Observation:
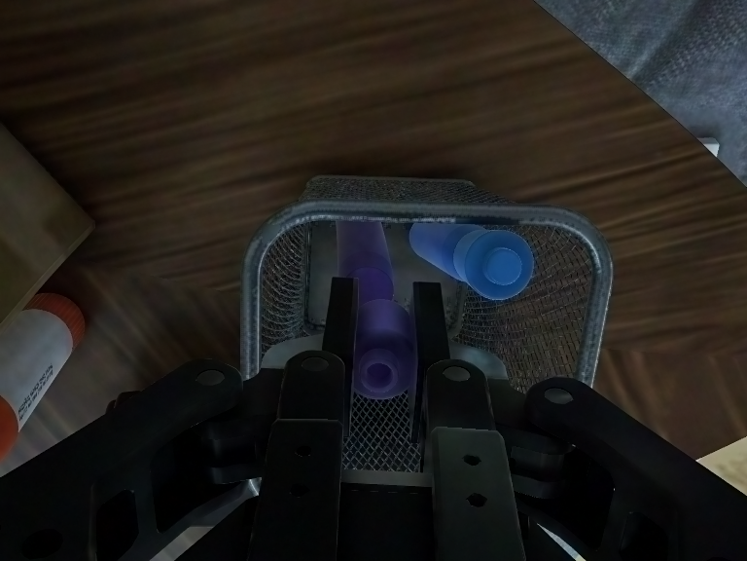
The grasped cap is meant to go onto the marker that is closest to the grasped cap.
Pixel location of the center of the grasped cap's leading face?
[381, 326]
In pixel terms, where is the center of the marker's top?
[367, 292]
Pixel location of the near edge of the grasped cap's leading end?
[375, 298]
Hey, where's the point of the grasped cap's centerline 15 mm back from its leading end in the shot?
[380, 353]
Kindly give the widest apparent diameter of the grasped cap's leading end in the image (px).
62 px
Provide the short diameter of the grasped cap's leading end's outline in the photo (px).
56 px
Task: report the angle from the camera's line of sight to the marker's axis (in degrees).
21.6°
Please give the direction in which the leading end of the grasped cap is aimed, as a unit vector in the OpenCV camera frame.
[0.02, -0.36, 0.93]
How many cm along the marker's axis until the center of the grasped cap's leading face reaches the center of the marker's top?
2.82 cm
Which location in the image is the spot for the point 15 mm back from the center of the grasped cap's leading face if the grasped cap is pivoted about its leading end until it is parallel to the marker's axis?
[386, 352]
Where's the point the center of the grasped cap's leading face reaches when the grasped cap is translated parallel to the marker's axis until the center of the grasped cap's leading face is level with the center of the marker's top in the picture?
[373, 287]
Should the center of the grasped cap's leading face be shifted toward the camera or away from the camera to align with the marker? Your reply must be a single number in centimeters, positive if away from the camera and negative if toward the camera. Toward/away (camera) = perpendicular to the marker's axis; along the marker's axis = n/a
0.11
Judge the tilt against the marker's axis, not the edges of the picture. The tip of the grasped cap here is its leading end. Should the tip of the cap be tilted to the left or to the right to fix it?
The tip should be tilted to the left.
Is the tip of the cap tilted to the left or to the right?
The tip is tilted to the right.
